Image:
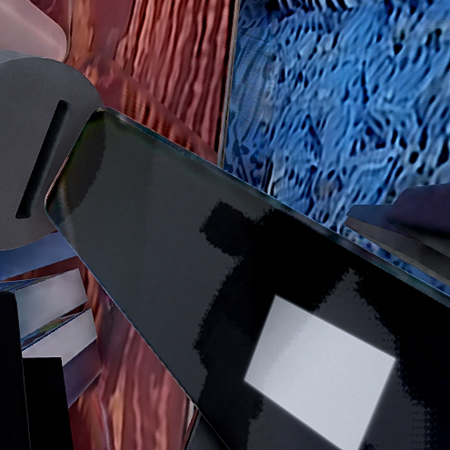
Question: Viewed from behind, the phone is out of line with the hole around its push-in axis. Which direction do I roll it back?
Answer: Clockwise
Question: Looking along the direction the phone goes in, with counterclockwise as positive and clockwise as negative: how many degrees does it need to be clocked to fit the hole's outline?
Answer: -3°
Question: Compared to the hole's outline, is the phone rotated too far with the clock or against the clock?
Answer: against
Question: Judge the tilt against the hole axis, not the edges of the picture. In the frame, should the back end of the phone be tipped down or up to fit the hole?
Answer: up
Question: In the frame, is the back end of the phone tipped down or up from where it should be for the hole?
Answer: down
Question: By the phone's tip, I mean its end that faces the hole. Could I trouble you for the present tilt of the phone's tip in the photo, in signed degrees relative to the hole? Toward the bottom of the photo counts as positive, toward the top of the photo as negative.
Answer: -13°
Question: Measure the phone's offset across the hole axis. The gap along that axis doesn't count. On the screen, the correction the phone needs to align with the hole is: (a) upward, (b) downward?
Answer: (b) downward
